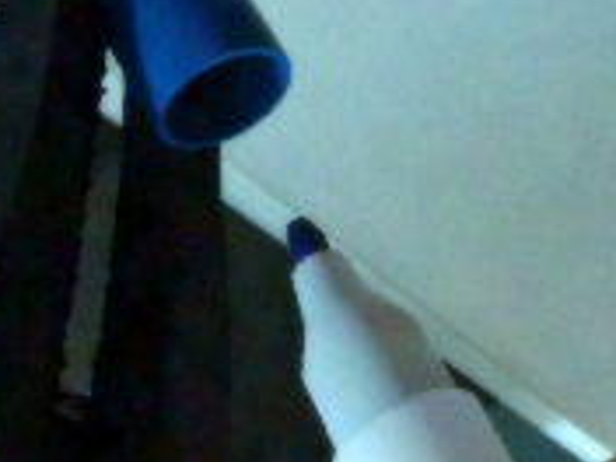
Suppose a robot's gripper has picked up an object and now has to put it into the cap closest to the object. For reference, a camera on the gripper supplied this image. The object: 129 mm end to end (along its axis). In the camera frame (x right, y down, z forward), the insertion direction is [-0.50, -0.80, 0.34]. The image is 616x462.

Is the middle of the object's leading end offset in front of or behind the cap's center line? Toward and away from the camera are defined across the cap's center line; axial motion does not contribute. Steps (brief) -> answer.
Leading end at (294, 220), cap at (225, 99)
Gap along the axis ≈ 11.5 mm
Pushed straight in, it lands at (244, 136)
Its miss has a component of 41.0 px away from the viewer
Scale that way ≈ 4.93 px/mm
Offset = 41.0 / 4.93 = 8.3 mm
Answer: Behind
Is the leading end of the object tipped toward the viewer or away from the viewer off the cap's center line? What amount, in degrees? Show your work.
If it were straight, the object would be seen about 64° from end-on
It's seen about 57° from end-on
Its back end leans 64 - 57 = 7° toward the viewer, so its leading end points away from the viewer
Answer: Away, 7°
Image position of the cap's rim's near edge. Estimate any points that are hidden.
(206, 68)
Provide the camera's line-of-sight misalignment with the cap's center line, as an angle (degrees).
59°
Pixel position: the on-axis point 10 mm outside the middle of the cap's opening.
(270, 175)
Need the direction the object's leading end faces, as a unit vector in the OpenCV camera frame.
[-0.43, -0.77, 0.46]
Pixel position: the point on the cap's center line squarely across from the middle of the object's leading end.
(278, 187)
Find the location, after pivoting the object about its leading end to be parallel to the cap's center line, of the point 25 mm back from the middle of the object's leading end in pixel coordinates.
(412, 417)
